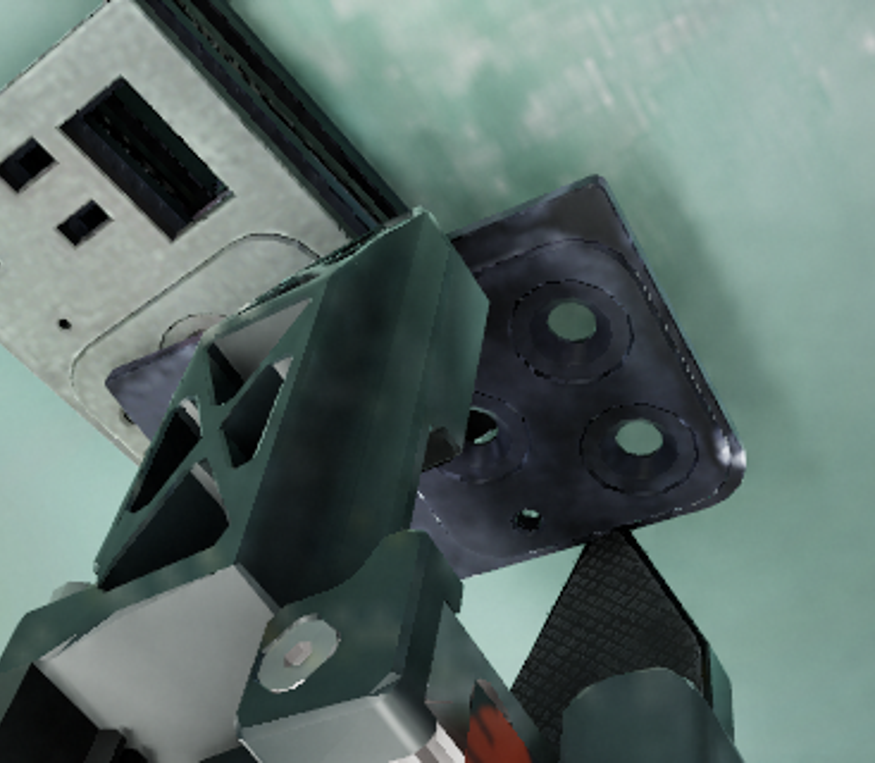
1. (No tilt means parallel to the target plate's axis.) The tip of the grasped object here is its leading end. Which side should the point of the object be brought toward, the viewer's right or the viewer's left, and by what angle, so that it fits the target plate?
The viewer's left, 4°
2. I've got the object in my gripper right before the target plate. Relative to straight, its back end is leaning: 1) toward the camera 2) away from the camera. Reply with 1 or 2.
2
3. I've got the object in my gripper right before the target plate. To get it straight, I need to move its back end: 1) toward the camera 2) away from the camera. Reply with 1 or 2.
1
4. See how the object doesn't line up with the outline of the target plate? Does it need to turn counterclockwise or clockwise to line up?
counterclockwise
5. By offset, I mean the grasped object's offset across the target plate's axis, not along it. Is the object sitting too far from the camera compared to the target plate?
No
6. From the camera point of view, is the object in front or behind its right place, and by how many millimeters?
In front, 8 mm
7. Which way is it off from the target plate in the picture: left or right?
Right
